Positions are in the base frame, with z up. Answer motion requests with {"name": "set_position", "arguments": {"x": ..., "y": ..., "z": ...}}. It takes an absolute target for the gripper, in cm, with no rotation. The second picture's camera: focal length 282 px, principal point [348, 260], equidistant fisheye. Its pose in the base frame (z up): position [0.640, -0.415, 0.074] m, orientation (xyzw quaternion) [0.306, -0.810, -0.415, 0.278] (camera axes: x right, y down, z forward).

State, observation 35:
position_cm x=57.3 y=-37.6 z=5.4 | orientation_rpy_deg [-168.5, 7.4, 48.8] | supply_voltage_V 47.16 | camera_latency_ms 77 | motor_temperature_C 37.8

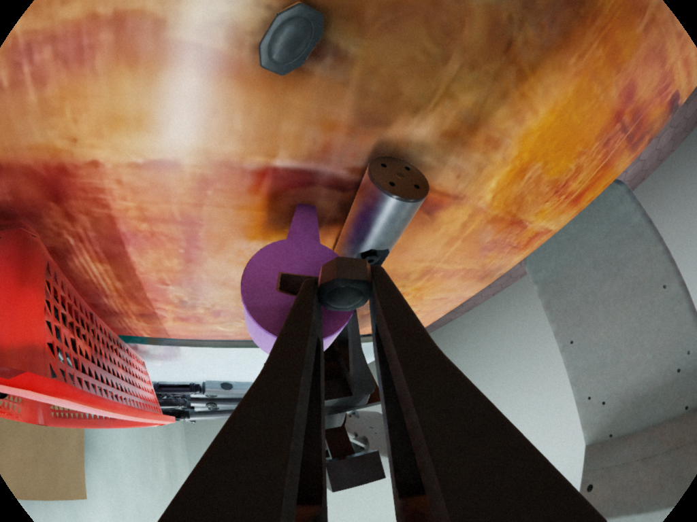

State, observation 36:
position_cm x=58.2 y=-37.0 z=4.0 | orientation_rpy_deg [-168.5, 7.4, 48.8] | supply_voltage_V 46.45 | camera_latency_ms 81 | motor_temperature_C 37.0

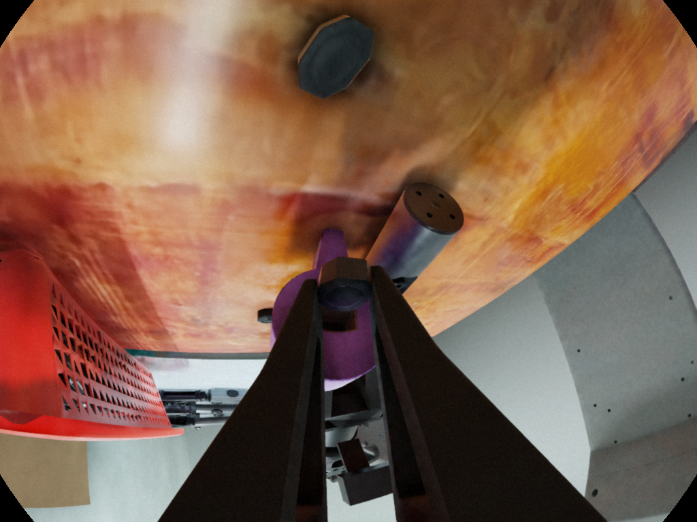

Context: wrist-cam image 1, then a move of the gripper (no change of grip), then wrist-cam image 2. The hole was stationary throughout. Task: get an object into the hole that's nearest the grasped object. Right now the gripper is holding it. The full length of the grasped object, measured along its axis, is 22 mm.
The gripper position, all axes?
x=58.2 y=-37.0 z=4.0
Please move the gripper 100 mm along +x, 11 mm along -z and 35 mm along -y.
{"name": "set_position", "arguments": {"x": 68.2, "y": -40.5, "z": 2.9}}
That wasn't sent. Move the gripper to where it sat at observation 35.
{"name": "set_position", "arguments": {"x": 57.3, "y": -37.6, "z": 5.4}}
